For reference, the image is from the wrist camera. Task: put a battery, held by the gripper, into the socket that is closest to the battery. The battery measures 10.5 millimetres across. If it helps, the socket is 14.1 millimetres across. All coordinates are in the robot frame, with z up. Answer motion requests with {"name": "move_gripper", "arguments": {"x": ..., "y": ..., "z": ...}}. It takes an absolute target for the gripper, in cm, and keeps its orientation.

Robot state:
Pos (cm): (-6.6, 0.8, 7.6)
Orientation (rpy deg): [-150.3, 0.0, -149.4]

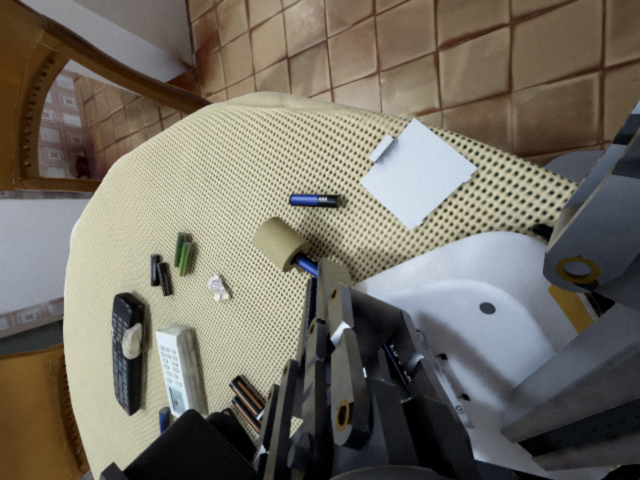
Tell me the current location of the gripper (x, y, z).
(-6.6, 0.8, 7.6)
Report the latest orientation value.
[-150.3, 0.0, -149.4]
